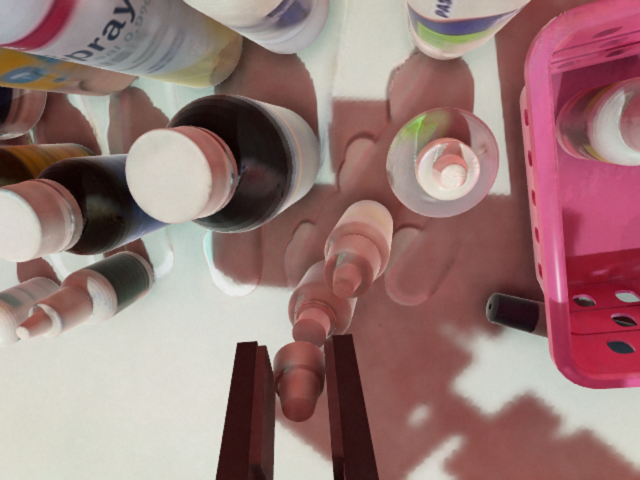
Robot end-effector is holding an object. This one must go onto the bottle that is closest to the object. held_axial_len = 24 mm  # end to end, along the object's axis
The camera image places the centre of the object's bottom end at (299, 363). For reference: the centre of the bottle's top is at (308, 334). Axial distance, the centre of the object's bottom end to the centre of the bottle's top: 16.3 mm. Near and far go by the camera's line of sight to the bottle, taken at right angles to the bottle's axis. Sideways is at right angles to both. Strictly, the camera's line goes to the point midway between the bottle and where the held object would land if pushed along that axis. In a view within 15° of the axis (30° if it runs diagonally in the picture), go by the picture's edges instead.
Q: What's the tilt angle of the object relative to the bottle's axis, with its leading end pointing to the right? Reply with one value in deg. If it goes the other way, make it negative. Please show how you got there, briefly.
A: Leading end at (299, 363)
20 mm back along its center line: (298, 401)
If it were straight, that would be at (284, 398)
The difference has a component of 14.1 px to the right
At about 3.11 px/mm, that's 14.1 / 3.11 = 4.5 mm
Its rear end leans asin(4.5 / 20) = 13° that way, so its leading end points to the left
Final answer: -13
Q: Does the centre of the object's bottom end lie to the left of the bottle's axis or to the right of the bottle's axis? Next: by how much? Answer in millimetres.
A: 1.3 mm right
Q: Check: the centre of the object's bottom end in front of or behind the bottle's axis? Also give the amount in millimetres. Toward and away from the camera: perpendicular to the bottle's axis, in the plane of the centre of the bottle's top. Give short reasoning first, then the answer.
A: Leading end at (299, 363), bottle at (308, 334)
Gap along the axis ≈ 16.3 mm
Pushed straight on, it lands at (309, 341)
Its miss has a component of 5.5 px away from the viewer
Scale that way ≈ 2.12 px/mm
Offset = 5.5 / 2.12 = 2.6 mm
Final answer: 2.6 mm behind
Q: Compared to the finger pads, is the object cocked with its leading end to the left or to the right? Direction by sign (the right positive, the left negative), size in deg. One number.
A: 0
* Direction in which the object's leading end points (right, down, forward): [-0.03, -0.31, 0.95]
